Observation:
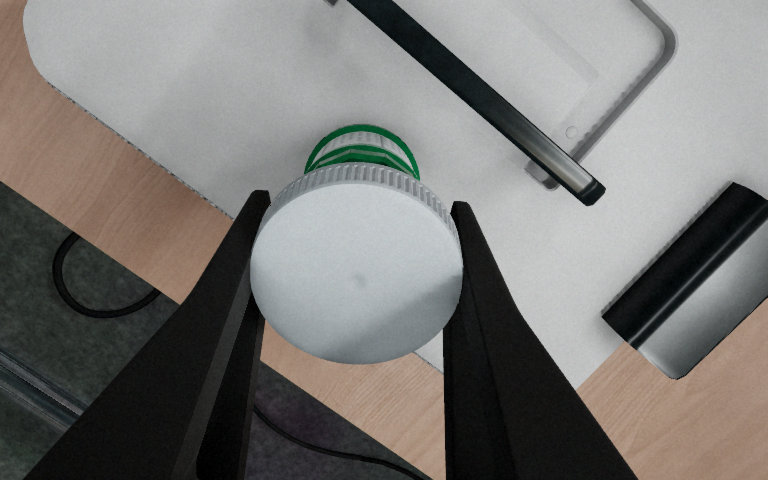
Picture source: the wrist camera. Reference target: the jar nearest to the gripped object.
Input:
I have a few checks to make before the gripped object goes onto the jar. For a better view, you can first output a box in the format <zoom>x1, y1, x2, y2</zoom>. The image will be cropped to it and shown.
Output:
<zoom>180, 60, 540, 420</zoom>
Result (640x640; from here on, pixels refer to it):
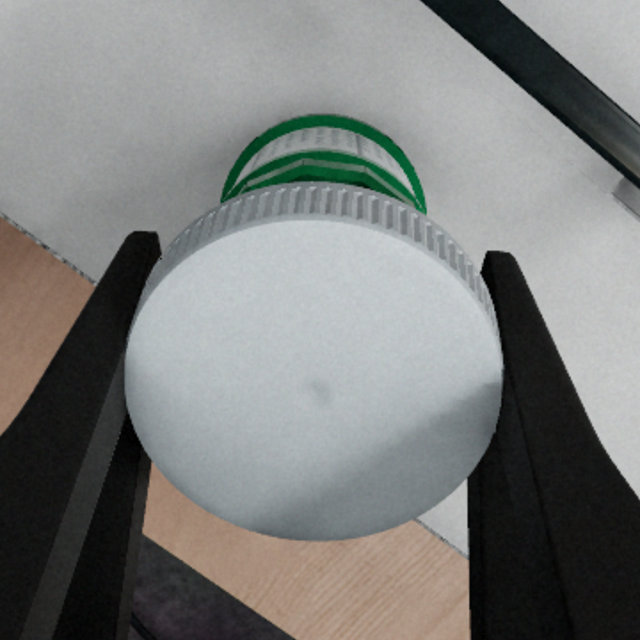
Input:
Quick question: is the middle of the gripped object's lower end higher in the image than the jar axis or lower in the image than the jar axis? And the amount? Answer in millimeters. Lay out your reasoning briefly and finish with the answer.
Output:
Leading end at (317, 351), jar at (320, 283)
Gap along the axis ≈ 38.4 mm
Pushed straight on, it lands at (321, 268)
Its miss has a component of 14.9 px up in the image
Scale that way ≈ 6.58 px/mm
Offset = 14.9 / 6.58 = 2.3 mm
=> 2.3 mm higher
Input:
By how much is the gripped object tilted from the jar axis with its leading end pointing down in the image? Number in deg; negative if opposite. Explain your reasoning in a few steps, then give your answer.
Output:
Leading end at (317, 351)
10 mm back along its center line: (312, 398)
If it were straight, that would be at (315, 381)
The difference has a component of 18.2 px down in the image
At about 8.94 px/mm, that's 18.2 / 8.94 = 2.0 mm
Its back end leans asin(2.0 / 10) = 12° that way, so its leading end points up in the image
=> -12
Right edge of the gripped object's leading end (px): (498, 352)
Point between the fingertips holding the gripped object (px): (321, 266)
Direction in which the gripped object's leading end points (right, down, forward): [0.01, -0.48, 0.88]
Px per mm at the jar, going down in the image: 6.6
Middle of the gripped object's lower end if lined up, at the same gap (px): (315, 370)
